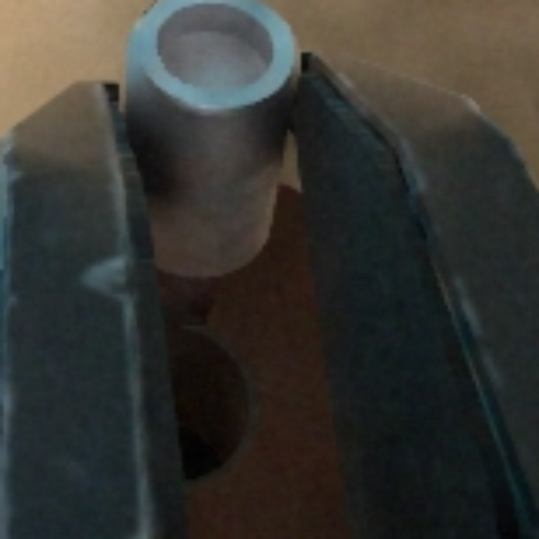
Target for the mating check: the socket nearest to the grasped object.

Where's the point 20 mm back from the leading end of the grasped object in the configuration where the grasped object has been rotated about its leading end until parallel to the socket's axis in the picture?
(193,197)
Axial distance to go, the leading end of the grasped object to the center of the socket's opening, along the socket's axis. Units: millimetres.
6.3 mm
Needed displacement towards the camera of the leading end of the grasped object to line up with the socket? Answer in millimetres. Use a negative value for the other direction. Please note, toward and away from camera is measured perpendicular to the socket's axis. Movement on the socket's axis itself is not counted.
+4.1
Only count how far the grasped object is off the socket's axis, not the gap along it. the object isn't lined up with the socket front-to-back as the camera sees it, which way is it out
back, away from the camera
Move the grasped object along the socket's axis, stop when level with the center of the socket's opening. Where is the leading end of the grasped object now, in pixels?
(176,355)
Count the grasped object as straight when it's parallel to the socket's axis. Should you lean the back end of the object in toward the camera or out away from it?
toward
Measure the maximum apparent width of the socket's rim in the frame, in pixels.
161
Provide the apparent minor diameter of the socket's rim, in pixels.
152
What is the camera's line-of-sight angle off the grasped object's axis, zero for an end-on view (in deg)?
31
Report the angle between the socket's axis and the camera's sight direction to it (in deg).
24
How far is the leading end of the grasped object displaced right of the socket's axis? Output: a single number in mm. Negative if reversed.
+0.2
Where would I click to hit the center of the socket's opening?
(170,400)
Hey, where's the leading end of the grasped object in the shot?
(180,322)
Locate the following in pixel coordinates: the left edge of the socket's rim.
(91,389)
